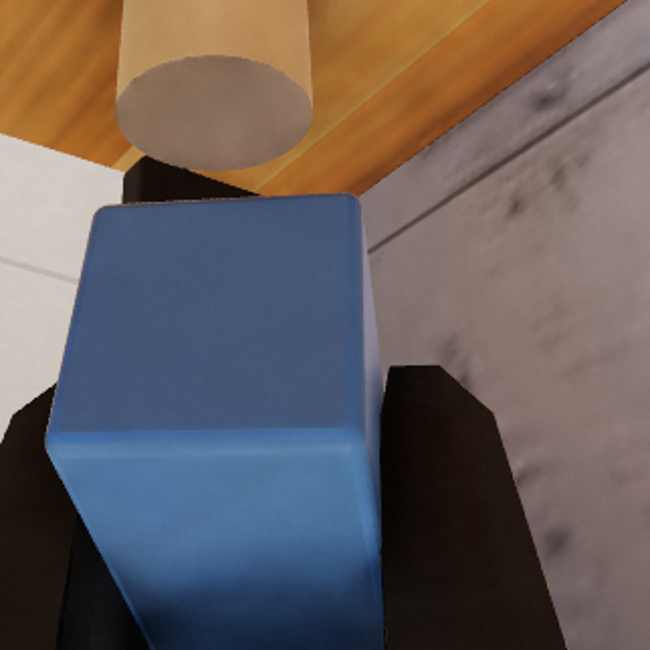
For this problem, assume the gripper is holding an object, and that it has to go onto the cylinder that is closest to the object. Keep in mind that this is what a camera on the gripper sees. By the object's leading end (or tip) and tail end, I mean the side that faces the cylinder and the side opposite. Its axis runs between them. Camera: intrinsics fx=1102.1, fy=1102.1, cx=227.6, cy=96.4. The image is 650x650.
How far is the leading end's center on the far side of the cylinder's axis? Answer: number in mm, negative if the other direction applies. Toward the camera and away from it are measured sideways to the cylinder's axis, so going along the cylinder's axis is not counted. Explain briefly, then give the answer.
Leading end at x=263, y=360, cylinder at x=214, y=118
Gap along the axis ≈ 37.5 mm
Pushed straight on, it lands at x=259, y=111
Its miss has a component of 6.6 px toward the camera
Scale that way ≈ 4.11 px/mm
Offset = 6.6 / 4.11 = 1.6 mm
Final answer: -1.6

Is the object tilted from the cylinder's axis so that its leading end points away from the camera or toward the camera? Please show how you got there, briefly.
If it were straight, the object would be seen about 67° from end-on
It's seen about 55° from end-on
Its tail end leans 67 - 55 = 12° toward the camera, so its leading end points away from the camera
Final answer: Away

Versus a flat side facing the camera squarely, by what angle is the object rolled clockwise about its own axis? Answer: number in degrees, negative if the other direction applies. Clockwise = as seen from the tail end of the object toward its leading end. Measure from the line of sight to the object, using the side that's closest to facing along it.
-10
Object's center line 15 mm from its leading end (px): x=256, y=473
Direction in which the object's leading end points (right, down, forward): [0.08, -0.66, 0.74]
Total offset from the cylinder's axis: 6.7 mm
